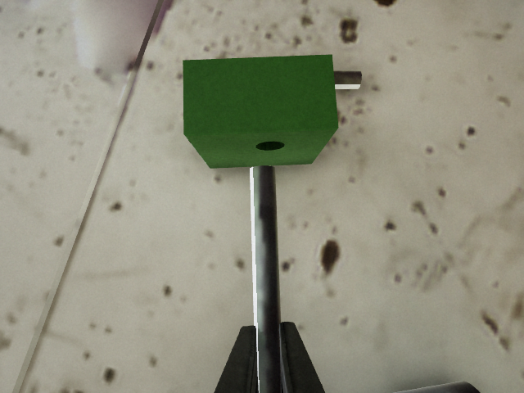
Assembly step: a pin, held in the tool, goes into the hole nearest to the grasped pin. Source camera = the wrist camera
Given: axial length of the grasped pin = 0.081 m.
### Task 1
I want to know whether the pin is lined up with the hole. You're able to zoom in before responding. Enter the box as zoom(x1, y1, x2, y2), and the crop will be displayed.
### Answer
zoom(130, 80, 320, 270)
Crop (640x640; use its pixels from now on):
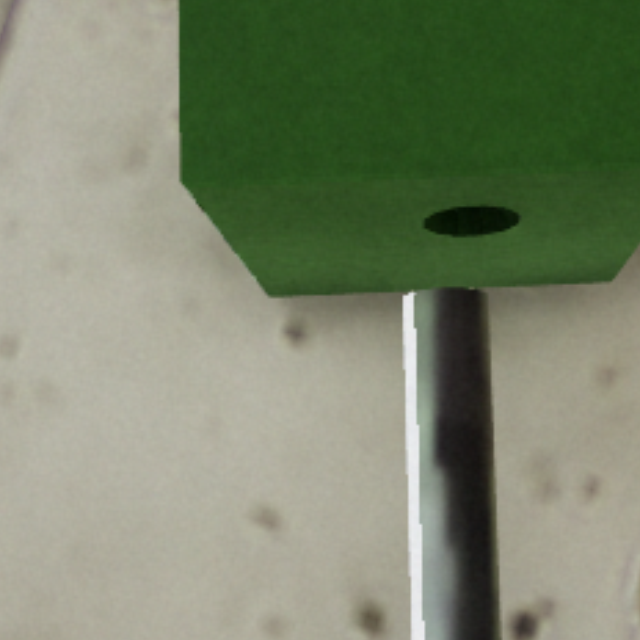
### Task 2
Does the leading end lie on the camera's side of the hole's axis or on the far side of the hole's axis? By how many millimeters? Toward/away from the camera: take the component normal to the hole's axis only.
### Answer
12.4 mm to the camera's side
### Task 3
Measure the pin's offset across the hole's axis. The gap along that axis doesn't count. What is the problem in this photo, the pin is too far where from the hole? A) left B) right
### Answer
A
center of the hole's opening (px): (471, 221)
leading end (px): (445, 297)
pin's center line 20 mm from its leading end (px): (451, 487)
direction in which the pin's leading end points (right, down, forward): [-0.03, -0.99, 0.13]
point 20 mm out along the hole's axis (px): (480, 386)
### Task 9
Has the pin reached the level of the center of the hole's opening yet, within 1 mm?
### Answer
no
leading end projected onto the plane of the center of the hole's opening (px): (440, 187)
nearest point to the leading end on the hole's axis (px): (476, 320)
